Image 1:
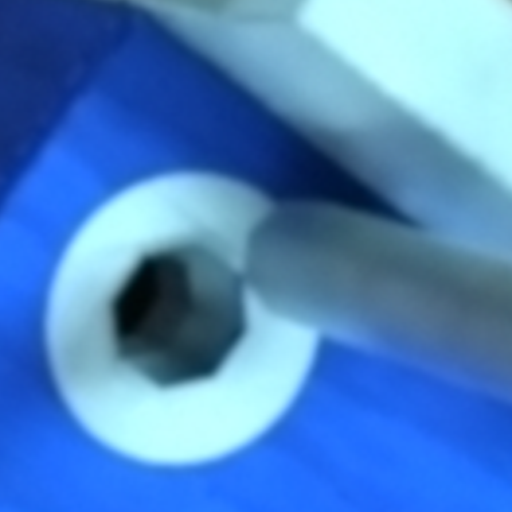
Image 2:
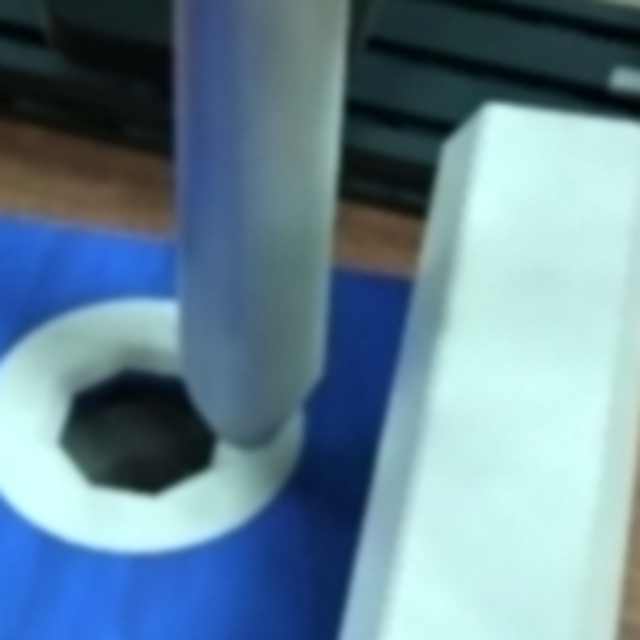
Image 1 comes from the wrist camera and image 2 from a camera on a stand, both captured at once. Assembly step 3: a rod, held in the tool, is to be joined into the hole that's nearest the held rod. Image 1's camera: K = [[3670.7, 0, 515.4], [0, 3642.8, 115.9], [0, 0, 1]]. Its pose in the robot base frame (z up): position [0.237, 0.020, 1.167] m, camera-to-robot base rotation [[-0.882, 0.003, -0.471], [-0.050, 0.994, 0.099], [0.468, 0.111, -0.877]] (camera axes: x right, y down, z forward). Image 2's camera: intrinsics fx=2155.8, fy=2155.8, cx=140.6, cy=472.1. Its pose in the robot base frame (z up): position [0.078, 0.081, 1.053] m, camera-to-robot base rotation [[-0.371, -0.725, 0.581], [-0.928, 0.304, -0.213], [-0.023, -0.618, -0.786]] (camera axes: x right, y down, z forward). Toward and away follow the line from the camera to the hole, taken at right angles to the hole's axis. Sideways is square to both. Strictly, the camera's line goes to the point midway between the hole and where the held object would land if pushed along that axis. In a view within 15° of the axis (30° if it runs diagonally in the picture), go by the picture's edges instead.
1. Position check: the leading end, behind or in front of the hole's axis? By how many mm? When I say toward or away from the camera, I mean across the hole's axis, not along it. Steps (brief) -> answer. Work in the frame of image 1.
Image 1: leading end at (267, 249), hole at (186, 318)
Image 2: leading end at (247, 431), hole at (140, 420)
Let g be the gap along the axis, d the offset away from image 1's camera, and s the offset downward in image 1
s ≈ -5.7 mm
In image 1 it looks 3.0 mm out along the axis: 0.42 g + 0.91 d + 0.03 s = 3.0
In image 2 it looks -0.8 mm out along the axis: 0.64 g - 0.77 d = -0.8
Solving: g = 1.9 mm, d = 2.6 mm
Answer: behind, 2.6 mm

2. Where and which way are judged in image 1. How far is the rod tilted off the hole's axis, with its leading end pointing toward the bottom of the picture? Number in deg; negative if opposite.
0
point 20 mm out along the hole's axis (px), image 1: (323, 374)
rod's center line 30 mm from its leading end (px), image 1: (477, 317)
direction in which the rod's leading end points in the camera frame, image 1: [-0.44, -0.09, 0.89]
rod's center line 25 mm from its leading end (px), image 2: (259, 63)
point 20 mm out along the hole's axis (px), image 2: (131, 154)
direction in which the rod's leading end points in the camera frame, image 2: [0.02, 0.65, 0.76]
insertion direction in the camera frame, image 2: [0.02, 0.62, 0.79]
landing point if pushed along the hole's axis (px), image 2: (247, 453)
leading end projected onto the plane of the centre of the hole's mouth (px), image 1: (255, 245)
